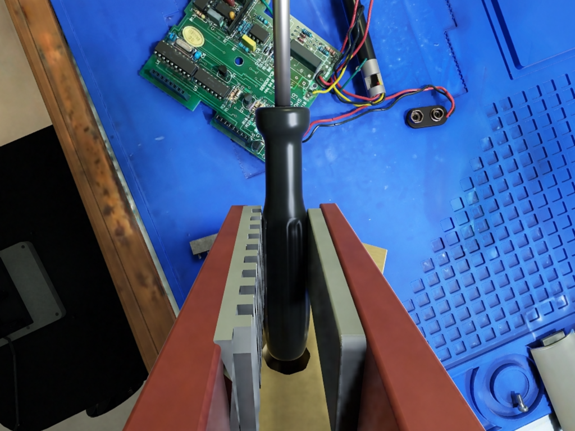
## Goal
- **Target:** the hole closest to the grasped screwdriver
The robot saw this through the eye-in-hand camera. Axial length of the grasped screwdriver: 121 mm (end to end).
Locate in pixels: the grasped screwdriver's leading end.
(286, 351)

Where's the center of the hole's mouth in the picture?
(286, 353)

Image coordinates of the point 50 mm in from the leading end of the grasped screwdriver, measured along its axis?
(283, 152)

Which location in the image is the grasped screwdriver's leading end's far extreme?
(289, 338)

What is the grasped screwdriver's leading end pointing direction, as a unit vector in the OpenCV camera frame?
[0.01, 0.95, 0.32]

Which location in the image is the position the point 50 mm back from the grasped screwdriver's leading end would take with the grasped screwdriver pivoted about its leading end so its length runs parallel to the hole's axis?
(318, 161)

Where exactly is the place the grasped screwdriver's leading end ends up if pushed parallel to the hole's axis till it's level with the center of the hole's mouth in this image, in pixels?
(284, 361)

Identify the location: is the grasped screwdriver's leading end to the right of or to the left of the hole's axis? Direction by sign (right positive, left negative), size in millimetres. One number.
0

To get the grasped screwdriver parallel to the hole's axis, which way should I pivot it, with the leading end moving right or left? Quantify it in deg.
Left, 8°

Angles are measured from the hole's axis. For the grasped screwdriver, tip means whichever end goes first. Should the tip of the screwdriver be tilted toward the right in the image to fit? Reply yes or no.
no

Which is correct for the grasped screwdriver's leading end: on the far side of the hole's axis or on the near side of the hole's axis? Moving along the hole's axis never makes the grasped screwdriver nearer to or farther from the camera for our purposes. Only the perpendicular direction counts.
Near side

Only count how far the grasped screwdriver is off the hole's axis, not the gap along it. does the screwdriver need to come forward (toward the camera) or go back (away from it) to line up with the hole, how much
back, 2 mm

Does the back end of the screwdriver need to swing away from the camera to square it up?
No

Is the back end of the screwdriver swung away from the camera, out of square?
Yes
